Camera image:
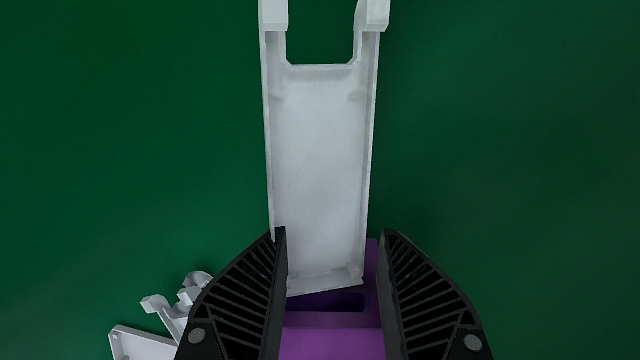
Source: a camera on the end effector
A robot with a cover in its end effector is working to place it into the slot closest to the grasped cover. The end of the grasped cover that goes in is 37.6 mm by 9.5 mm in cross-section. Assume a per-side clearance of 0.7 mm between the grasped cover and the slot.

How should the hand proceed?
Twist the cover 15° clockwise, as seen from its rear end. Move the cover 1.0 mm left and 6.1 mm towards the camera. Then push it straight in.
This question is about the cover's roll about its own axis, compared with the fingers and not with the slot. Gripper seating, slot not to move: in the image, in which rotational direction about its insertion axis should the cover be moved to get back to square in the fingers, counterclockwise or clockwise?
Clockwise
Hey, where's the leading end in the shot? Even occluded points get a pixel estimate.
[319, 283]
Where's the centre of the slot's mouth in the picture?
[316, 301]
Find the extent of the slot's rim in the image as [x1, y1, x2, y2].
[268, 291, 365, 312]
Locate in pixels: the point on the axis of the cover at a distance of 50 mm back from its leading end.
[320, 170]
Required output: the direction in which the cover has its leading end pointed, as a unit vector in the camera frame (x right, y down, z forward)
[-0.01, 0.92, 0.40]
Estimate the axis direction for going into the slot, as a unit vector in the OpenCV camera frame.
[-0.01, 0.92, 0.39]
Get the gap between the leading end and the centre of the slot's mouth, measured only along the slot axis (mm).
3.9 mm
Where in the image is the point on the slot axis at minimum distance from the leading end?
[316, 293]
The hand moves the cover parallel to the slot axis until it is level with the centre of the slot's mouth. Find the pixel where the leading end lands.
[319, 291]
